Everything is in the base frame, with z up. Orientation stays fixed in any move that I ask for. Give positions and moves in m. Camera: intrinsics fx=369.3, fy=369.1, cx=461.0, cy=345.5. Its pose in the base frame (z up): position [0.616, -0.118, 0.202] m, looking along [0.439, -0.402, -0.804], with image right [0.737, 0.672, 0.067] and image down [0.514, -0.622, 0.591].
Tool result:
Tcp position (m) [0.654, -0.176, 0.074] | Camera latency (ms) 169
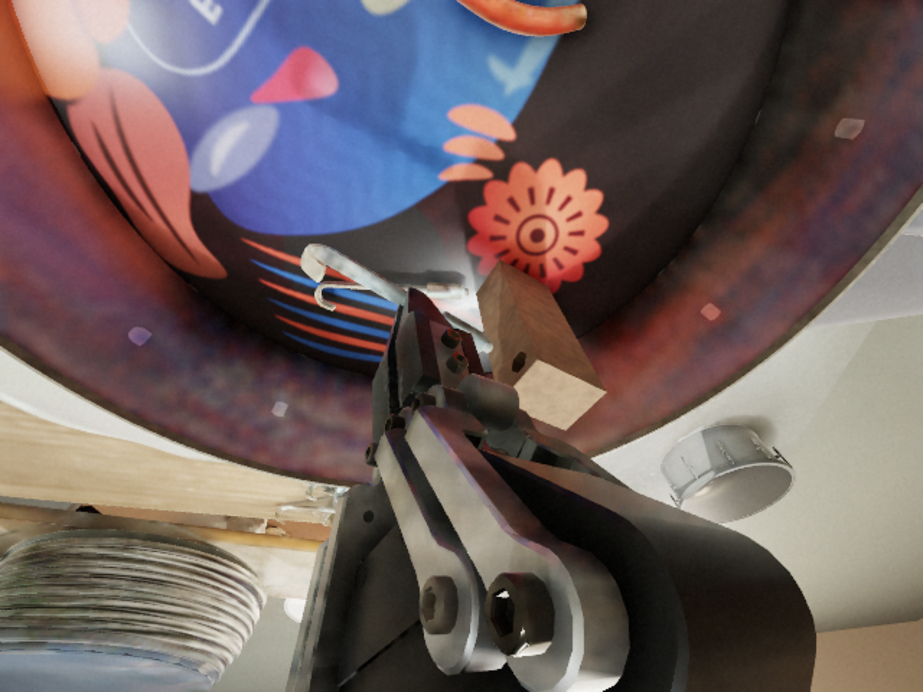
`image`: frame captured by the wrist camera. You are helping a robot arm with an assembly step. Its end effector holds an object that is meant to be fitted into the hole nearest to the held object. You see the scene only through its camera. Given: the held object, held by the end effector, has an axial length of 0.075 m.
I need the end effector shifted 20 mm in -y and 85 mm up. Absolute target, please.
[0.654, -0.196, 0.159]
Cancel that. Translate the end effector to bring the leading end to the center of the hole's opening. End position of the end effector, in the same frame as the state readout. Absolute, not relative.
[0.663, -0.171, 0.080]
